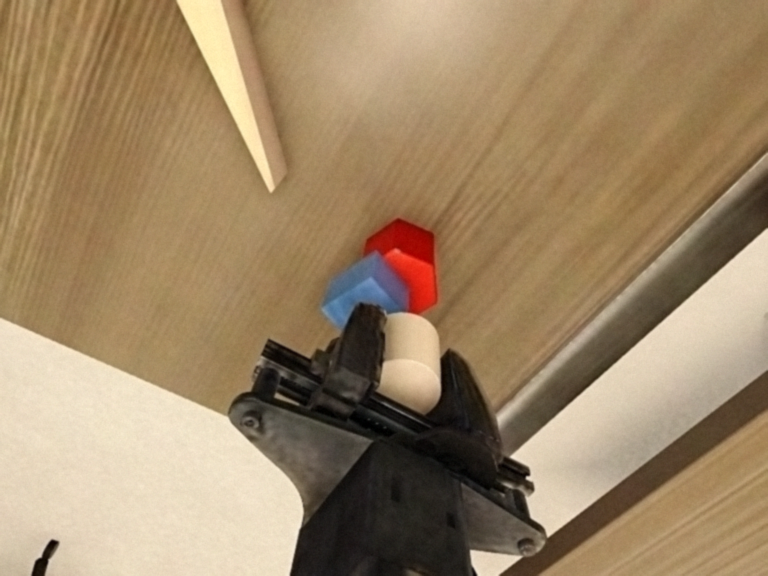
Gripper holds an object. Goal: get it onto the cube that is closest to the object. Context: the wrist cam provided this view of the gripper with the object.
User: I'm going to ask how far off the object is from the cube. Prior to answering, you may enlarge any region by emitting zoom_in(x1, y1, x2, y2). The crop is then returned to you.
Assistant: zoom_in(210, 150, 520, 460)
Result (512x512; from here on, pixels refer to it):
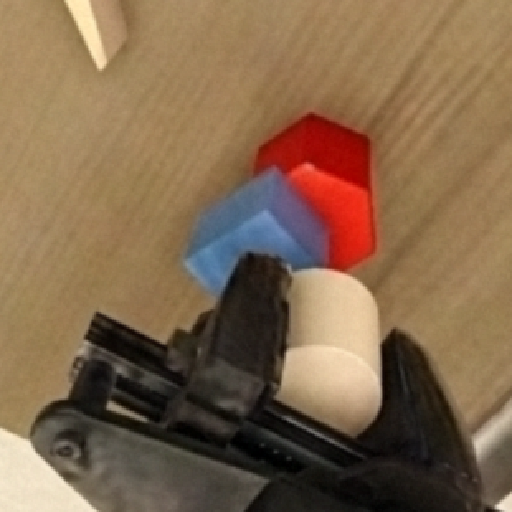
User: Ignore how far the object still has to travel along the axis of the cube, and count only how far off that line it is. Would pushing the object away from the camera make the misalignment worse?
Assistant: No
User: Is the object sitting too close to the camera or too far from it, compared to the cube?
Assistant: Too close
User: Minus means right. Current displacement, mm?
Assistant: -18 mm
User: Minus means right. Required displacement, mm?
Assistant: 18 mm
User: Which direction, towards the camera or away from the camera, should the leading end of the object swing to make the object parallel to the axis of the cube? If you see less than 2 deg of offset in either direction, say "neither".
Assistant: neither
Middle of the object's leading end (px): [317, 317]
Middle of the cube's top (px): [254, 272]
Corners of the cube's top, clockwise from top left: [179, 263], [266, 207], [328, 280], [243, 331]
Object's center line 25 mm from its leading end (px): [312, 386]
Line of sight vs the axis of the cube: 33 deg
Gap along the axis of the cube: 29 mm
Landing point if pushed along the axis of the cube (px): [321, 256]
